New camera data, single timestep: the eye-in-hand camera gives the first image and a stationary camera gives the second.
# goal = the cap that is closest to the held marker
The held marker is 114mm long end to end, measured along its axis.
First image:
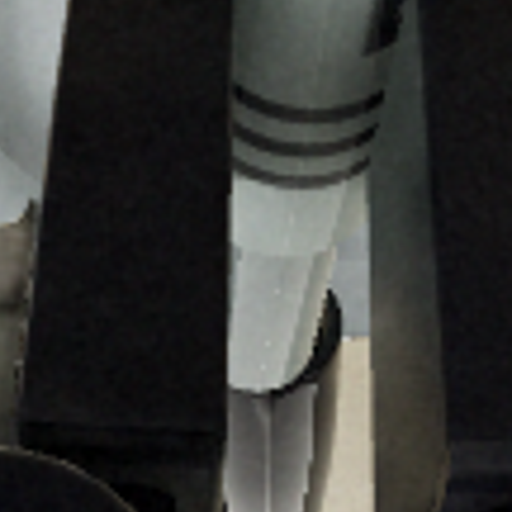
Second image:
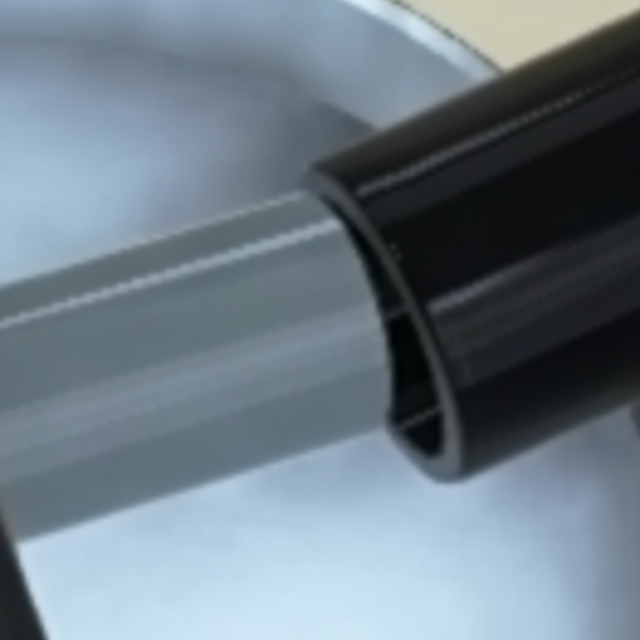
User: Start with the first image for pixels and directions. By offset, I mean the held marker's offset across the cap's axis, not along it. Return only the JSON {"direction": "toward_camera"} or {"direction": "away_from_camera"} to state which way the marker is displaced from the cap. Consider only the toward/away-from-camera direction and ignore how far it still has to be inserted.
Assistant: {"direction": "toward_camera"}
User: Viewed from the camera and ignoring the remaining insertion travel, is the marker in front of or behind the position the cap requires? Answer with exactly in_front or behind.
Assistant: in_front
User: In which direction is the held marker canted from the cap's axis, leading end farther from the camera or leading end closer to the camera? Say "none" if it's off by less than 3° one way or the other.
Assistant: farther
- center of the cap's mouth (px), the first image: [264, 319]
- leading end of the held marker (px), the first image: [255, 339]
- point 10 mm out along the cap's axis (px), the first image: [264, 250]
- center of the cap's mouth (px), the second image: [376, 328]
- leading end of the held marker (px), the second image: [337, 314]
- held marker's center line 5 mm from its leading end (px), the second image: [208, 354]
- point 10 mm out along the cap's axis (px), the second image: [130, 443]
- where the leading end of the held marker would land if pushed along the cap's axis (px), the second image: [384, 292]
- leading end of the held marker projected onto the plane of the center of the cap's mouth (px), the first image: [255, 351]
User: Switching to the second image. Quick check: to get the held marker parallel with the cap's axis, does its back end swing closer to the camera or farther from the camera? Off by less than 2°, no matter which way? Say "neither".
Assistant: farther
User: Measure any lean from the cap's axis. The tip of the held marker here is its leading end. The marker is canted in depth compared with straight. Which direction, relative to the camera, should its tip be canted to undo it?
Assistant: Toward the camera
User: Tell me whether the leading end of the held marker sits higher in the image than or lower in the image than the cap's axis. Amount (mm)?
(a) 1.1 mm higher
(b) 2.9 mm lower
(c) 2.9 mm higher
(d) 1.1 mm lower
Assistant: a
